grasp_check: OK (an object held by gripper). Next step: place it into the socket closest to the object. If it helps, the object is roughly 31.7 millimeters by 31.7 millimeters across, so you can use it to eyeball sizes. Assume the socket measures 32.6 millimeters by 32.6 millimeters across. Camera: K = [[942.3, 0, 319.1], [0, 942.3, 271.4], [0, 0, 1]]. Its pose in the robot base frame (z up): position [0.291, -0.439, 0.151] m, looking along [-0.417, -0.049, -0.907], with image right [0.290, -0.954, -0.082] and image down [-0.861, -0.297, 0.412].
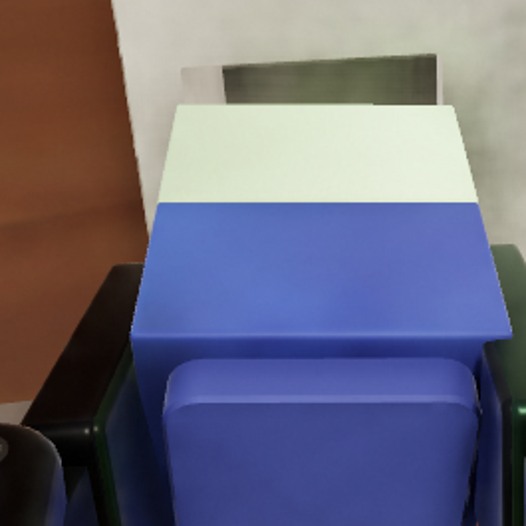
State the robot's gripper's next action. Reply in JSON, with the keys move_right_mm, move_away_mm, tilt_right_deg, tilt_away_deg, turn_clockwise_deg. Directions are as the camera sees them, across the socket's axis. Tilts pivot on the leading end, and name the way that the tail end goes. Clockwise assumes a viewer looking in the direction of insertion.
{"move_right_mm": -0.4, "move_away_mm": -1.8, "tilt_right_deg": -9, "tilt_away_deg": -13, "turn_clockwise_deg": -5}

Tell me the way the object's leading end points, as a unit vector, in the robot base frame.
[0.21, 0.16, -0.96]

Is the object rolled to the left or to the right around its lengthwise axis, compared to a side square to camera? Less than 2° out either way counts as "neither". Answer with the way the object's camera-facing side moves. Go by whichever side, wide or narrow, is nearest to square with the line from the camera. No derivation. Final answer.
neither

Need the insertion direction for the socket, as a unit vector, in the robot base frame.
[0.00, 0.00, -1.00]
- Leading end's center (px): (314, 216)
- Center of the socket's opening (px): (318, 185)
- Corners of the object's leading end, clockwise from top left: (176, 102), (453, 103), (430, 311), (196, 312)
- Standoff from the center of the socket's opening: 6 mm
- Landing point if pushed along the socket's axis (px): (318, 198)
